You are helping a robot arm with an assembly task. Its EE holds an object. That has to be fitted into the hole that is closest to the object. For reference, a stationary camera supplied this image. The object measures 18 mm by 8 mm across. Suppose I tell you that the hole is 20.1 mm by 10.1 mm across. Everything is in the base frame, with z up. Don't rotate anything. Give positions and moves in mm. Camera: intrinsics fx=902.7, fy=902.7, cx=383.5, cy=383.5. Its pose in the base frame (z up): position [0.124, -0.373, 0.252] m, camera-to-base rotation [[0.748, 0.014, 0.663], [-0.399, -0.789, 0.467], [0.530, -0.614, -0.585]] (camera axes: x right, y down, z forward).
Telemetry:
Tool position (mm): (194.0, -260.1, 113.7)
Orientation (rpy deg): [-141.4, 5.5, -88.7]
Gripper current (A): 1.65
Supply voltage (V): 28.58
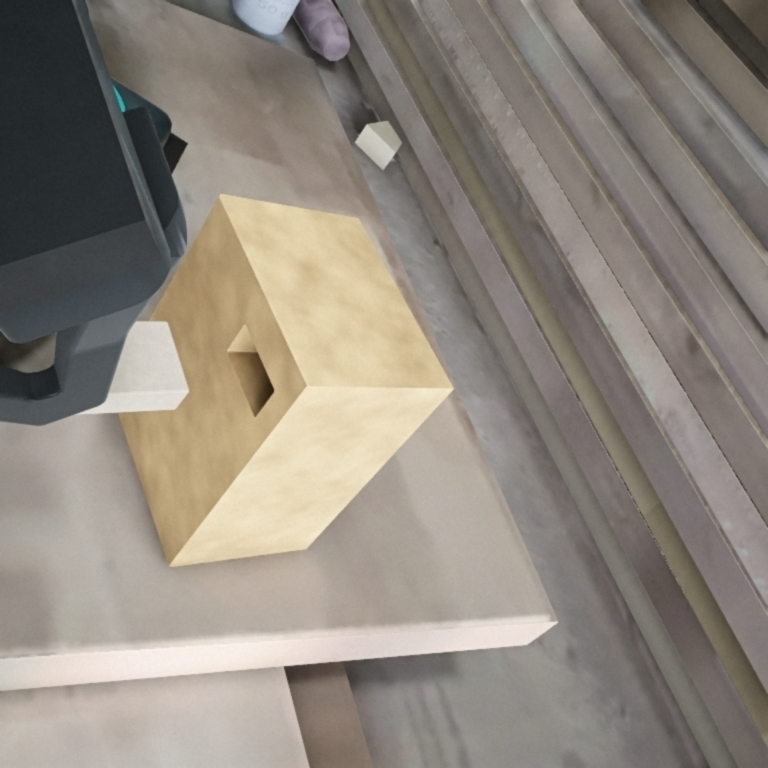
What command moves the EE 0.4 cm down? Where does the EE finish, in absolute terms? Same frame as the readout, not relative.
(194.0, -260.1, 109.7)
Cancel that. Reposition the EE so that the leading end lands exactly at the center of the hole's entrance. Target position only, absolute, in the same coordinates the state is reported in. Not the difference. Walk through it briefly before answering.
Now at (194.0, -260.1, 113.7)
Move by (19.7, -0.8, 0.0)
x: 194.0 + 19.7 = 213.7
y: -260.1 - 0.8 = -260.9
z: 113.7 + 0.0 = 113.7
Answer: (213.7, -260.9, 113.7)
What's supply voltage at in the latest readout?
28.58 V
